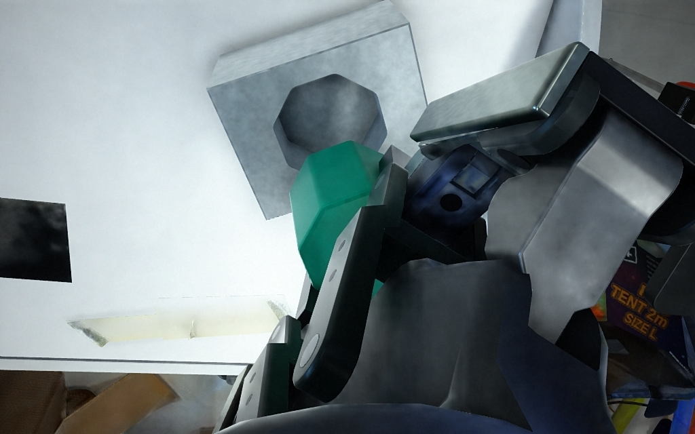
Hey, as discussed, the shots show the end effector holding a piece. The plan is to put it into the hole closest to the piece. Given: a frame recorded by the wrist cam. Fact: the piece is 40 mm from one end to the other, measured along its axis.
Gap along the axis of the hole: 16 mm
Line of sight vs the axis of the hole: 23°
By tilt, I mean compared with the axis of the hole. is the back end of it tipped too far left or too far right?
right
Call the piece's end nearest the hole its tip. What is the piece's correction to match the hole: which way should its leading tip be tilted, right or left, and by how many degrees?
Right, 4 degrees
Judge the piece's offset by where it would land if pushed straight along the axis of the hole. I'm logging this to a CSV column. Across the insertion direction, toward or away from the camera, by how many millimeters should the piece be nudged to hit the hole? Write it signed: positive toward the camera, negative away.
18
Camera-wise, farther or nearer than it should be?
Farther
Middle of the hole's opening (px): (331, 130)
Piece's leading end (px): (345, 192)
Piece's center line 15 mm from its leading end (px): (352, 211)
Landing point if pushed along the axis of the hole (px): (341, 172)
